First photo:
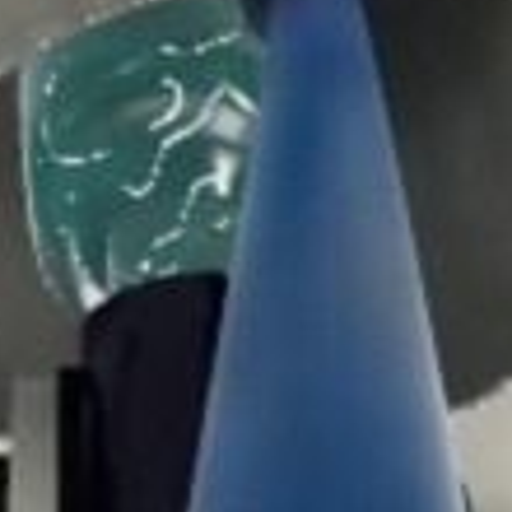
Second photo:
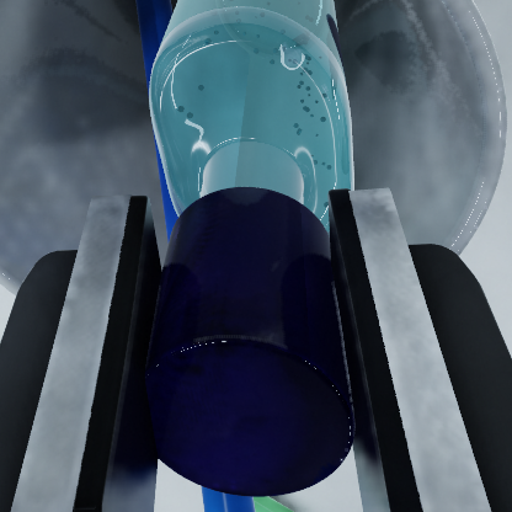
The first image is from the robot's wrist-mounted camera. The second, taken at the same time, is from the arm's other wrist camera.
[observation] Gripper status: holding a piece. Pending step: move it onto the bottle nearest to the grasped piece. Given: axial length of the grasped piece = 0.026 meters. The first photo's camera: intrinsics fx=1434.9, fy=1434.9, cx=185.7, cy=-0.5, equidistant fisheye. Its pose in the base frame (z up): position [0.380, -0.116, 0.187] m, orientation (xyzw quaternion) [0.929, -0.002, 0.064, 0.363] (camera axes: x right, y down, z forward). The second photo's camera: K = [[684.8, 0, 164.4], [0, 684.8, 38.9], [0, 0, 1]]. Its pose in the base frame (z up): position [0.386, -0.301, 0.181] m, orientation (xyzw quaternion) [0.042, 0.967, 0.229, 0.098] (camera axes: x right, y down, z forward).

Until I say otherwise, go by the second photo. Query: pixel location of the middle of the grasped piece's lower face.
(249, 253)

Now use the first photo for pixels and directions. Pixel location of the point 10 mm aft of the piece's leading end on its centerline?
(201, 422)

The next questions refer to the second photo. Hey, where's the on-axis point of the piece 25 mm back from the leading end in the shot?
(241, 414)

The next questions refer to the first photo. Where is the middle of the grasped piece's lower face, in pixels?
(192, 331)

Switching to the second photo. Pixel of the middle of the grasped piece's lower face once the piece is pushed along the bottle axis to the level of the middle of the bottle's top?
(254, 193)

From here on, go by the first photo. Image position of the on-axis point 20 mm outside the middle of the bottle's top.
(202, 405)

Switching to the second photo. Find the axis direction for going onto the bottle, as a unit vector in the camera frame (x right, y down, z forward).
[0.17, -0.45, 0.88]

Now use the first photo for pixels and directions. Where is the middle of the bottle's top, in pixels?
(177, 241)

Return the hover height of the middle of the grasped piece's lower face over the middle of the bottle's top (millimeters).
13 mm

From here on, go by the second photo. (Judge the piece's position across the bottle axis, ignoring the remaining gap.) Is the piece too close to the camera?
No.

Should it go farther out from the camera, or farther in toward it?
Farther in toward the camera, 2 mm.

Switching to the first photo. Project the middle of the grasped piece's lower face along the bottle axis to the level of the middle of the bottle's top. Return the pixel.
(177, 230)

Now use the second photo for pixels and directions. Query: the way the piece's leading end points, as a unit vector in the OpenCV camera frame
[0.15, -0.39, 0.91]

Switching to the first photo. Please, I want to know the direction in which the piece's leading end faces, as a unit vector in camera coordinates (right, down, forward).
[-0.08, -0.73, 0.68]

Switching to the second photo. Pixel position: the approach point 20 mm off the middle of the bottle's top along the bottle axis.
(244, 284)

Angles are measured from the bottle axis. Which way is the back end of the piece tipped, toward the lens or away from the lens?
Toward the lens

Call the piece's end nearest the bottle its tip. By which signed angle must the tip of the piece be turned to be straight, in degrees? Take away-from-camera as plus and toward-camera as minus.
-4°

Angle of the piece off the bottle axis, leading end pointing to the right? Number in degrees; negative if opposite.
-1

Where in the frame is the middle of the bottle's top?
(253, 183)

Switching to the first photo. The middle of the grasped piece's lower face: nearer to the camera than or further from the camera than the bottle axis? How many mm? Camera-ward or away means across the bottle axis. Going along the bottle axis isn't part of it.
nearer, 2 mm
